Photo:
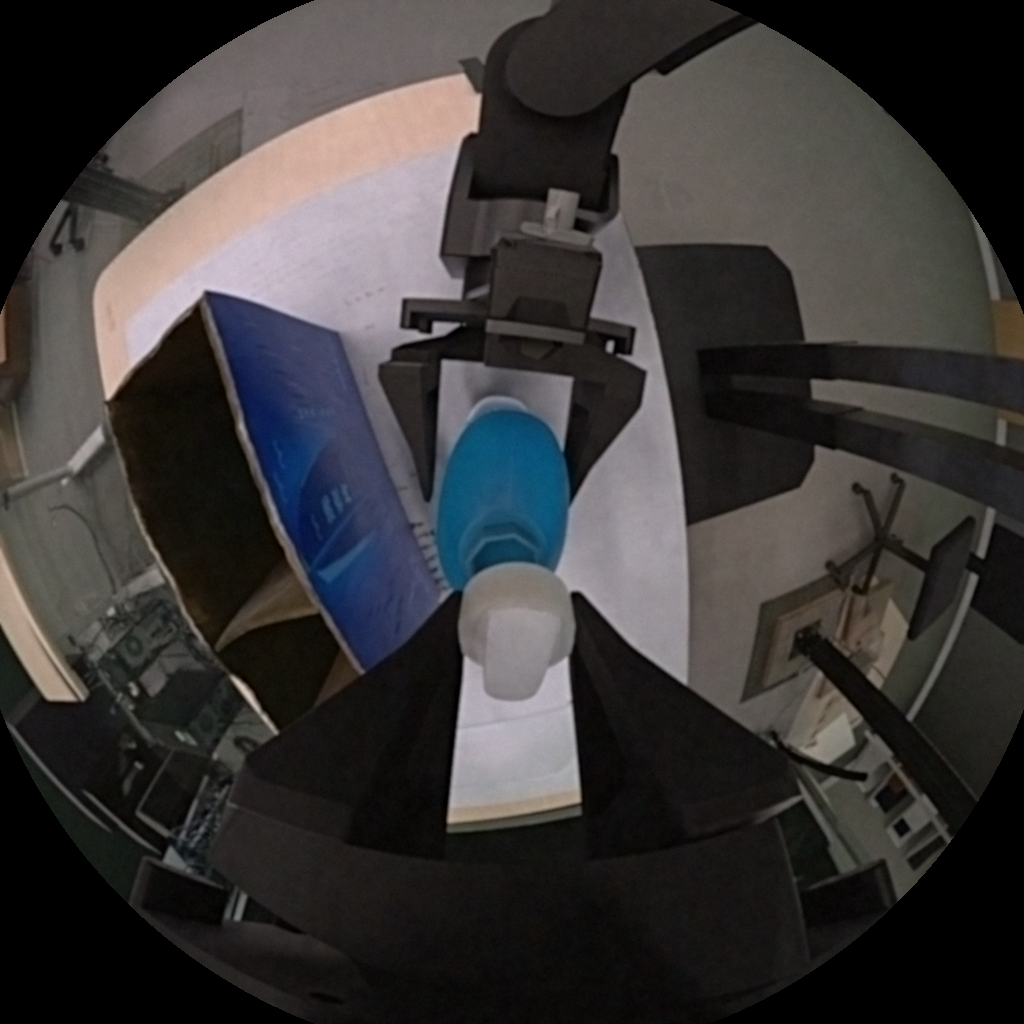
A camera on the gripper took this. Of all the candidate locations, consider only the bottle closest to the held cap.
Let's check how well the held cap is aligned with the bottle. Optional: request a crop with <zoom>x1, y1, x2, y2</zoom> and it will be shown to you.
<zoom>420, 510, 630, 720</zoom>
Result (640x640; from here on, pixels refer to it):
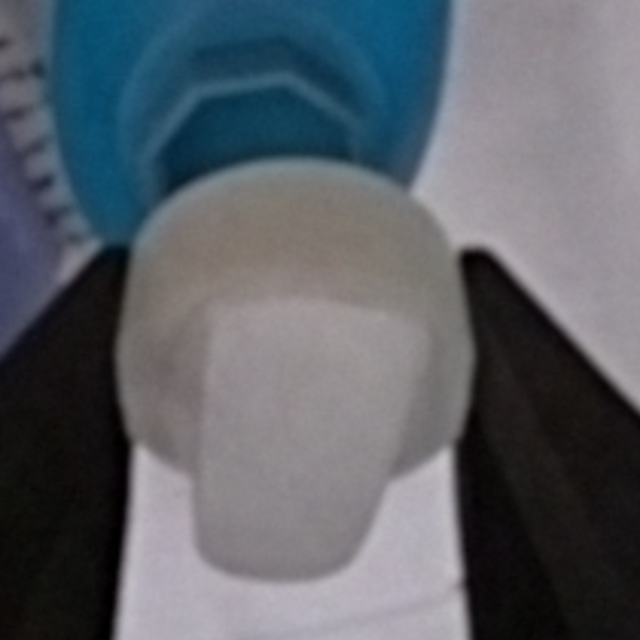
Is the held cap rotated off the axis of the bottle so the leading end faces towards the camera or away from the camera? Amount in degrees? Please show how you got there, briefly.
Leading end at (293, 286)
20 mm back along its center line: (294, 452)
If it were straight, that would be at (311, 418)
The difference has a component of 35.7 px away from the camera
At about 8.97 px/mm, that's 35.7 / 8.97 = 4.0 mm
Its rear end leans asin(4.0 / 20) = 12° that way, so its leading end points towards the camera
Final answer: Towards, 12°
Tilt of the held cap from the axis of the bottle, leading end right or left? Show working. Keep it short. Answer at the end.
Leading end at (293, 286)
20 mm back along its center line: (294, 452)
If it were straight, that would be at (311, 418)
The difference has a component of 20.8 px left
At about 12.14 px/mm, that's 20.8 / 12.14 = 1.7 mm
Its rear end leans asin(1.7 / 20) = 5° that way, so its leading end points right
Final answer: Right
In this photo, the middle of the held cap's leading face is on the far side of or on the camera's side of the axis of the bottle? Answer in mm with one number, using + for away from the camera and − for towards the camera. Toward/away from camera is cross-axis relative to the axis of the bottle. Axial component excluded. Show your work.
Leading end at (293, 286), bottle at (259, 182)
Gap along the axis ≈ 16.5 mm
Pushed straight on, it lands at (282, 203)
Its miss has a component of 23.2 px away from the camera
Scale that way ≈ 8.08 px/mm
Offset = 23.2 / 8.08 = 2.9 mm
Final answer: 2.9
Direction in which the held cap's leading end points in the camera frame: [0.01, -0.52, 0.86]
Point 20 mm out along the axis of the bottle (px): (269, 283)
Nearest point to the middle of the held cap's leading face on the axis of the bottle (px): (267, 264)
